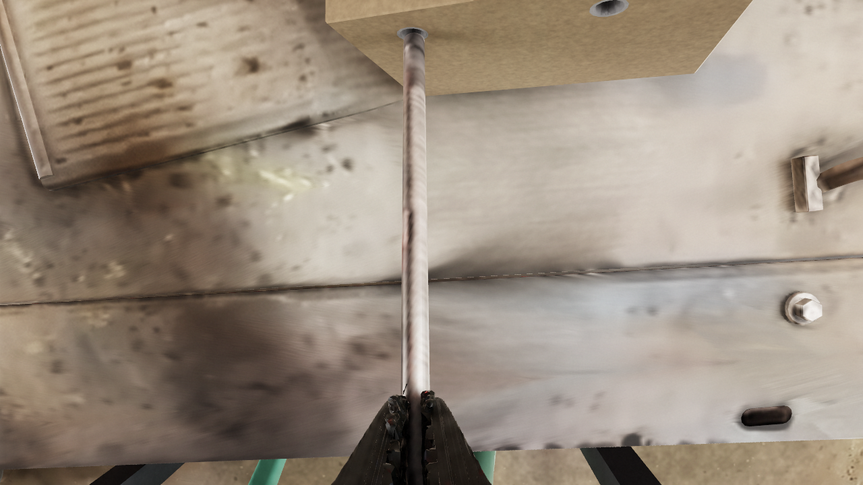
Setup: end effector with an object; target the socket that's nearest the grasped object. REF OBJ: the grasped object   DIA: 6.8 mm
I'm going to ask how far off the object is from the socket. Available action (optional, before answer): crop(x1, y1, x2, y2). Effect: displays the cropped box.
crop(340, 0, 480, 140)
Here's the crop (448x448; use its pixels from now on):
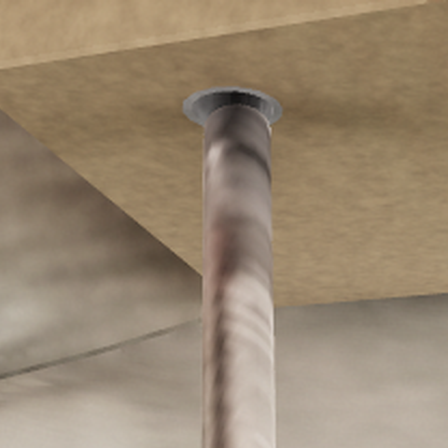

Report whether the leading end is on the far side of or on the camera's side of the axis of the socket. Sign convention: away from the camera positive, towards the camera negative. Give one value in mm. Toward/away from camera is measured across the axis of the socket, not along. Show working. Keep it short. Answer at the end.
Leading end at (237, 131), socket at (232, 109)
Gap along the axis ≈ 2.3 mm
Pushed straight in, it lands at (237, 108)
Its miss has a component of 2.0 px towards the camera
Scale that way ≈ 4.46 px/mm
Offset = 2.0 / 4.46 = 0.4 mm
=> -0.4

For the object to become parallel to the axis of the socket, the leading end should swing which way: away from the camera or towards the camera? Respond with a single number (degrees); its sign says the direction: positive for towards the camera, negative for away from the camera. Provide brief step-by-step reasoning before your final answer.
If it were straight, the object would be seen about 67° from end-on
It's seen about 44° from end-on
Its rear end leans 67 - 44 = 23° towards the camera, so its leading end points away from the camera
=> +23

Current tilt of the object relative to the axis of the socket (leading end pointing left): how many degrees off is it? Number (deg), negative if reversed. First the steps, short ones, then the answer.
Leading end at (237, 131)
30 mm back along its center line: (237, 379)
If it were straight, that would be at (232, 433)
The difference has a component of 4.1 px right
At about 10.32 px/mm, that's 4.1 / 10.32 = 0.4 mm
Its rear end leans asin(0.4 / 30) = 1° that way, so its leading end points left
=> +1
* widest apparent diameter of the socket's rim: 82 px
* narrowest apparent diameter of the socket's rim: 36 px
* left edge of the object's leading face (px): (203, 130)
